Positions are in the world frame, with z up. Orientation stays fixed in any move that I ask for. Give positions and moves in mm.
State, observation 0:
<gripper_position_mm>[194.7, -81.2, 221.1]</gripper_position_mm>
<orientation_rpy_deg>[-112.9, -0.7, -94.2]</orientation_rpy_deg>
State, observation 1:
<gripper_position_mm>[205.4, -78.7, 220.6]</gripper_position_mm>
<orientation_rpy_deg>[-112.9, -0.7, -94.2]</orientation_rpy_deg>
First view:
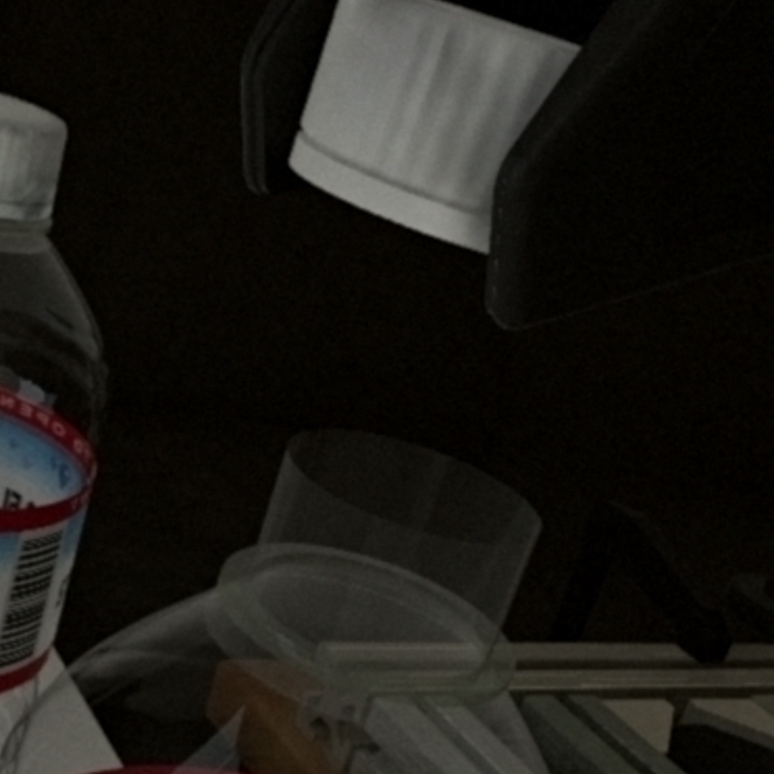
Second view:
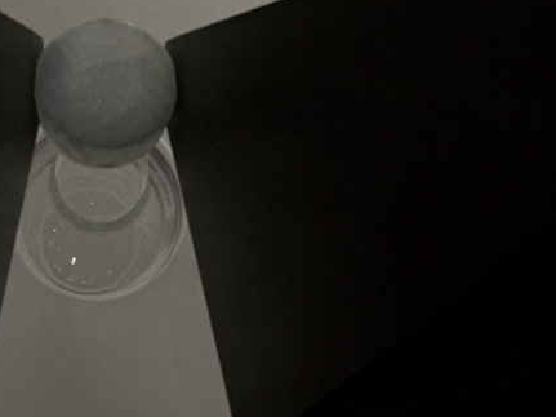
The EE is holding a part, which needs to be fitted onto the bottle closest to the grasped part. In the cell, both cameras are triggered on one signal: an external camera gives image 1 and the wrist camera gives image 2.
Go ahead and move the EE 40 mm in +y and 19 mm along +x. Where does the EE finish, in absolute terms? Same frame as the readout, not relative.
[224.4, -38.7, 220.6]
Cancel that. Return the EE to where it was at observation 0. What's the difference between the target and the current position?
[-10.7, -2.5, 0.5]
